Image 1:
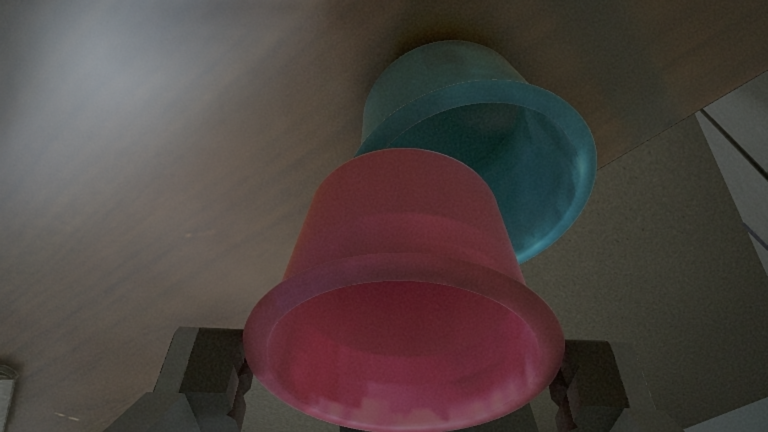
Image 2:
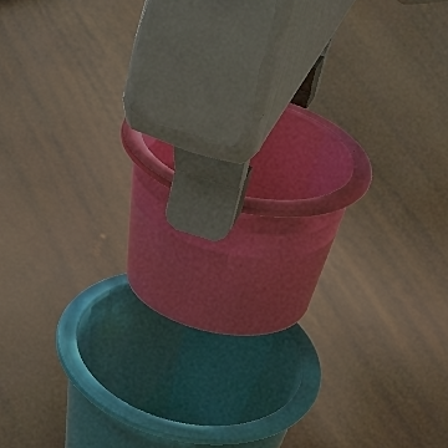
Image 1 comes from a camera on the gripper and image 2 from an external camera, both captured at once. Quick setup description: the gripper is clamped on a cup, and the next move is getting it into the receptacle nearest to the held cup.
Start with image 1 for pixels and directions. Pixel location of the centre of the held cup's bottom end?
(403, 219)
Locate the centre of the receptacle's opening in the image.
(471, 199)
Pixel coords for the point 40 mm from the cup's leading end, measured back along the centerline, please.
(402, 342)
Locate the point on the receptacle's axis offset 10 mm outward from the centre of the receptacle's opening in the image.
(479, 222)
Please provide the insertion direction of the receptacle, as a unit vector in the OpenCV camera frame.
[-0.11, -0.67, 0.73]
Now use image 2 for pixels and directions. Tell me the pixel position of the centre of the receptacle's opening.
(190, 349)
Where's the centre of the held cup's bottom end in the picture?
(216, 289)
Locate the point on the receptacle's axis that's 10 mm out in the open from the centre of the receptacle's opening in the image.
(197, 322)
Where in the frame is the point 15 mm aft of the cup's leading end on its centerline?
(226, 243)
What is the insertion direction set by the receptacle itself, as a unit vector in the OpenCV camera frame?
[-0.20, 0.79, 0.58]
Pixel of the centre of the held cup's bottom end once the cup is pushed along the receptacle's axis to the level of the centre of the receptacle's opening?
(212, 308)
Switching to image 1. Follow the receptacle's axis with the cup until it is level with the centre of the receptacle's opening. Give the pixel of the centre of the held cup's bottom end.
(400, 203)
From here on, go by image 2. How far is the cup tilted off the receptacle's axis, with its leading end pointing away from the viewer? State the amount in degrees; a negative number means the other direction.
-8
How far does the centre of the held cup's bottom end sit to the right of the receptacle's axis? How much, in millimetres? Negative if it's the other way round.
3.3
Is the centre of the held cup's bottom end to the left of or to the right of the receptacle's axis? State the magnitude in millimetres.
Right, 3.3 mm
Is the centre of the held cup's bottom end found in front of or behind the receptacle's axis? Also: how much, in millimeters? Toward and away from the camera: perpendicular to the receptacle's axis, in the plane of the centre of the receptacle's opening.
Behind, 20.8 mm
